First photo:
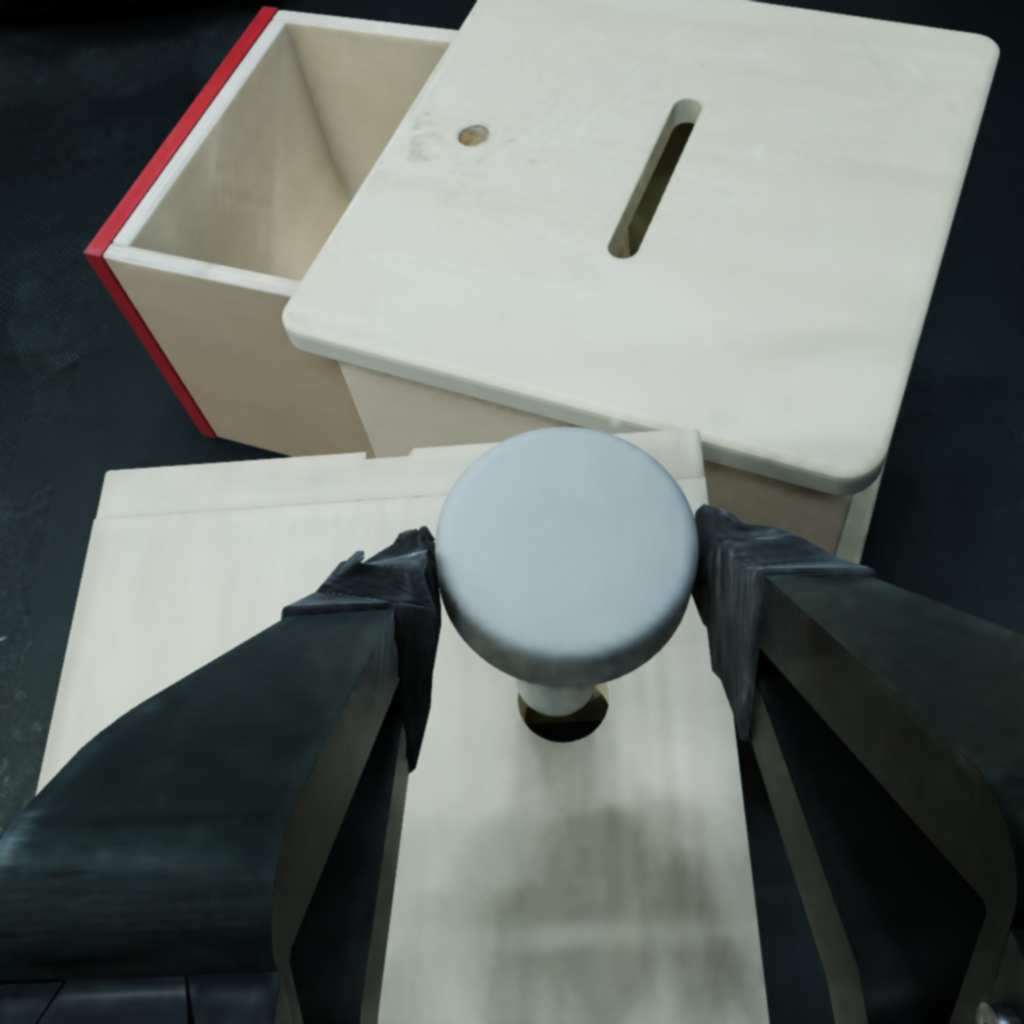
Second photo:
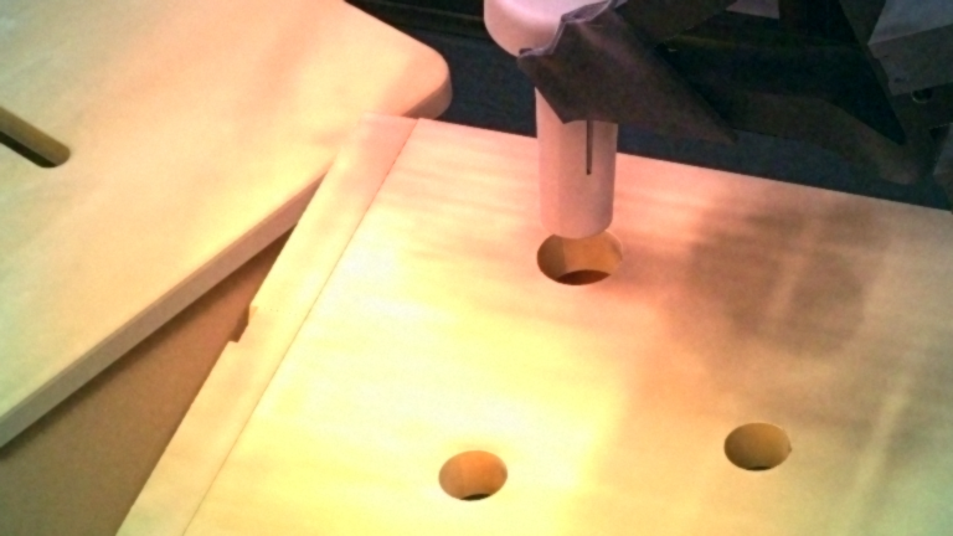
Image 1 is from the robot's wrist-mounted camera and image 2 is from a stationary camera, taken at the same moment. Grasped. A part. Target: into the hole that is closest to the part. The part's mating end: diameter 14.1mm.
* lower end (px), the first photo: [555, 678]
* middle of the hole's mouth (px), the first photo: [563, 697]
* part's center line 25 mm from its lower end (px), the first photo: [560, 624]
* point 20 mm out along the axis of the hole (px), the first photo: [554, 654]
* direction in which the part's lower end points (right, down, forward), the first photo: [0.01, 0.46, 0.89]
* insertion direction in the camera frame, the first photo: [0.11, 0.50, 0.86]
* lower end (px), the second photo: [576, 217]
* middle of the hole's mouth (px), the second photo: [579, 255]
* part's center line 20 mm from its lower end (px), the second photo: [577, 132]
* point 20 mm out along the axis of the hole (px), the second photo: [571, 177]
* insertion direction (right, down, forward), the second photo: [0.10, 0.72, 0.68]
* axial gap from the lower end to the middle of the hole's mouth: 10.3 mm
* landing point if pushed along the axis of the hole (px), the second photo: [580, 257]
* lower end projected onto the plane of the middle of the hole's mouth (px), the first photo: [560, 699]
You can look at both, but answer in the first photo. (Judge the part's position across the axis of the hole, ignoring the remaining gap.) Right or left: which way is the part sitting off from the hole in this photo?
left
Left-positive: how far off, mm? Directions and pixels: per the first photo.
0.6 mm
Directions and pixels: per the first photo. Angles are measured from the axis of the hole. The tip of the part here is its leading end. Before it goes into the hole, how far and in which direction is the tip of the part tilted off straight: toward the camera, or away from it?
4° away from the camera
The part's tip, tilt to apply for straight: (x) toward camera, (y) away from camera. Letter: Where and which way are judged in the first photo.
x
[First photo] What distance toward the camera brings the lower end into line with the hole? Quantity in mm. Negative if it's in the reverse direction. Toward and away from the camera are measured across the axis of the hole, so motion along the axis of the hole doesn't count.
-0.2
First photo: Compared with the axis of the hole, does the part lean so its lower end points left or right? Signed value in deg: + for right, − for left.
-5
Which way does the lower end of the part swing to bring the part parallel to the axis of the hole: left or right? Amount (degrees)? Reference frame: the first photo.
5° right
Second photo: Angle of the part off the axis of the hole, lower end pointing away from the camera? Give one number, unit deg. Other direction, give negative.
-4
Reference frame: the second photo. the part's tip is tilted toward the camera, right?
yes
